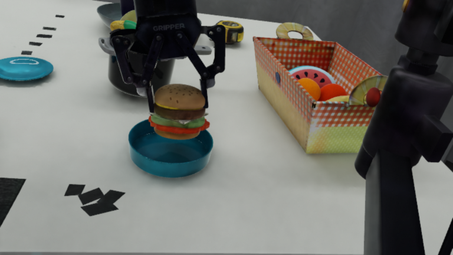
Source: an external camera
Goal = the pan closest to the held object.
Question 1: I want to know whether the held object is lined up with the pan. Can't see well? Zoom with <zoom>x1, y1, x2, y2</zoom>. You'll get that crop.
<zoom>80, 40, 250, 210</zoom>
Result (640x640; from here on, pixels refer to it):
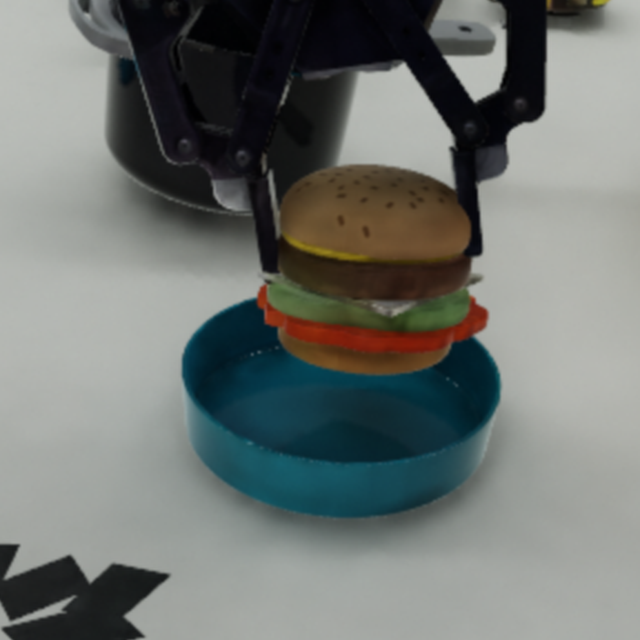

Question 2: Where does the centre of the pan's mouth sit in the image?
(344, 369)

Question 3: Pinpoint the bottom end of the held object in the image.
(363, 347)

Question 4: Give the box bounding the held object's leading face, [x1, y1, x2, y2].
[281, 319, 445, 377]

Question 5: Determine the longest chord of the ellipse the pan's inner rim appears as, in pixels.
312 px

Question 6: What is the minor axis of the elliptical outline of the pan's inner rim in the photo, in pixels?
170 px

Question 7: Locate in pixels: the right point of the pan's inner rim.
(498, 384)

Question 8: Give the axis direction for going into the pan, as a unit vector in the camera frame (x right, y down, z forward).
[-0.15, 0.85, 0.51]

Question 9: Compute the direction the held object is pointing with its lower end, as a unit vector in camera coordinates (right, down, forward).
[-0.12, 0.94, 0.32]

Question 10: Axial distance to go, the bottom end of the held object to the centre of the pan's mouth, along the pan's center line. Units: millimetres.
8.8 mm

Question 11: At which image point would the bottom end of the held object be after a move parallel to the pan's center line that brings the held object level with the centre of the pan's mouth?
(361, 367)

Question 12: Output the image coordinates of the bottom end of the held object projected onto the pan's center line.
(346, 349)

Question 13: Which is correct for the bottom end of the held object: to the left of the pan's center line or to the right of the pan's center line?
Right

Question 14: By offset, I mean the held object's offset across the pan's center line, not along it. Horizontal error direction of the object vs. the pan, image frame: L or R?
R

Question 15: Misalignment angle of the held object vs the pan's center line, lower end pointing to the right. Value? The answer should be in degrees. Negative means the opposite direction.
1

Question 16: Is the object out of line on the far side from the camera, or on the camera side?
On the far side from the camera, 2.3 mm.

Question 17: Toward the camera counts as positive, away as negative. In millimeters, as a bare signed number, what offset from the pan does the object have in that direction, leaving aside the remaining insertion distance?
-2.3

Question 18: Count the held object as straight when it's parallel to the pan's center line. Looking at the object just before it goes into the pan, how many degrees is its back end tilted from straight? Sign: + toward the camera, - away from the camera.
-12°

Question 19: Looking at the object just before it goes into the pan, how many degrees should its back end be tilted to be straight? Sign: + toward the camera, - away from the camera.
+12°
